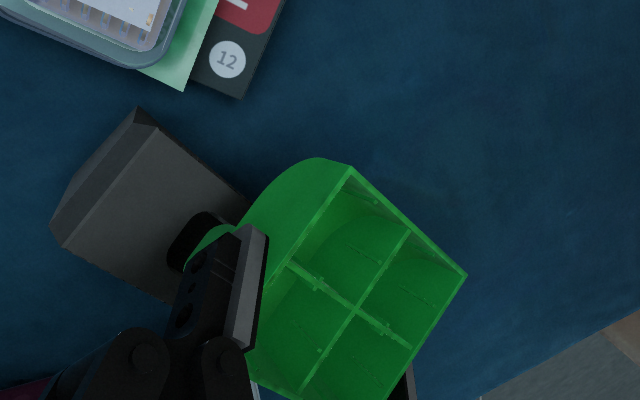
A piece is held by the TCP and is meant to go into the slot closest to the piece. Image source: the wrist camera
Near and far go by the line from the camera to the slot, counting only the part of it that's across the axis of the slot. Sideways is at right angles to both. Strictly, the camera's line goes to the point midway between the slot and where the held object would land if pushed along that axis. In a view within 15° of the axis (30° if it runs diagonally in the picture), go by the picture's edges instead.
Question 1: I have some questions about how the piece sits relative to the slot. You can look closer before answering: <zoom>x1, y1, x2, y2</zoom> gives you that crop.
<zoom>70, 40, 430, 400</zoom>
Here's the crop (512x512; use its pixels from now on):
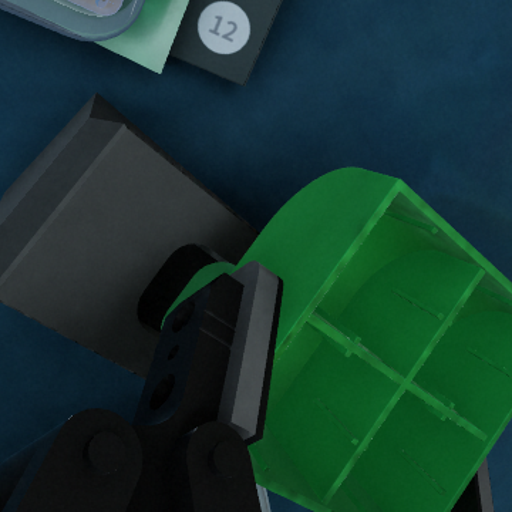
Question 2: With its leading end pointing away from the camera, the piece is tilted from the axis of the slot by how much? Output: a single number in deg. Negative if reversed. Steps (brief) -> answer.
Leading end at (264, 345)
50 mm back along its center line: (343, 430)
If it were straight, that would be at (374, 418)
The difference has a component of 18.5 px toward the camera
At about 3.18 px/mm, that's 18.5 / 3.18 = 5.8 mm
Its tail end leans asin(5.8 / 50) = 7° that way, so its leading end points away from the camera
Answer: 7
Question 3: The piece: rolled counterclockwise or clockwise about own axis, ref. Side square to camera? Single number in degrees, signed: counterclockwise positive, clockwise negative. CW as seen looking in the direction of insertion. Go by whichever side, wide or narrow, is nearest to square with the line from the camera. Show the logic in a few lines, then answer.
Across its leading end, its midline runs from (234, 386) to (293, 305)
Square to the camera, that would run from (226, 380) to (300, 311)
So it's rolled about 13° counterclockwise
Answer: 13
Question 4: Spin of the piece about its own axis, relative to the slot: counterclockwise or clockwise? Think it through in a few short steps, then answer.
Across its leading end, its midline runs from (234, 386) to (293, 305)
Matched to the slot, that would run from (233, 386) to (294, 305)
So it's rolled about 2° counterclockwise
Answer: Counterclockwise
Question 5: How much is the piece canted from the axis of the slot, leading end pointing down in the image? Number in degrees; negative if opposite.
-7
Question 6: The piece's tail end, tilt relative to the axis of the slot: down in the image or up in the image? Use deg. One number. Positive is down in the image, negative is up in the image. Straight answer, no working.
7
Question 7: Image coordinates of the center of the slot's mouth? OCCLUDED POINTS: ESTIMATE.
(231, 324)
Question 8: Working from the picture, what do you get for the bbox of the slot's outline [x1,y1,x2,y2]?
[137, 243, 310, 396]
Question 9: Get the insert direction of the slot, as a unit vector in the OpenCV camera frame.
[-0.60, -0.18, 0.78]
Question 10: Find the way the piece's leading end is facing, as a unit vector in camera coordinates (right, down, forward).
[-0.46, -0.21, 0.86]
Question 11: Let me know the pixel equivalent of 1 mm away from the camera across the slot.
2.7
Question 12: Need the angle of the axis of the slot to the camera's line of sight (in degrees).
33°
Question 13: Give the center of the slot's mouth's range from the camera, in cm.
20.3 cm
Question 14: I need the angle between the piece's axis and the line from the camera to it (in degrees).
30°
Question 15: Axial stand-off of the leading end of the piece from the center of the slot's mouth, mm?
20.1 mm
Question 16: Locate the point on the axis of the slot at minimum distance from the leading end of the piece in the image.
(264, 345)
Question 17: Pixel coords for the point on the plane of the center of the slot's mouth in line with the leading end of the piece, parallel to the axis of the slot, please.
(232, 324)
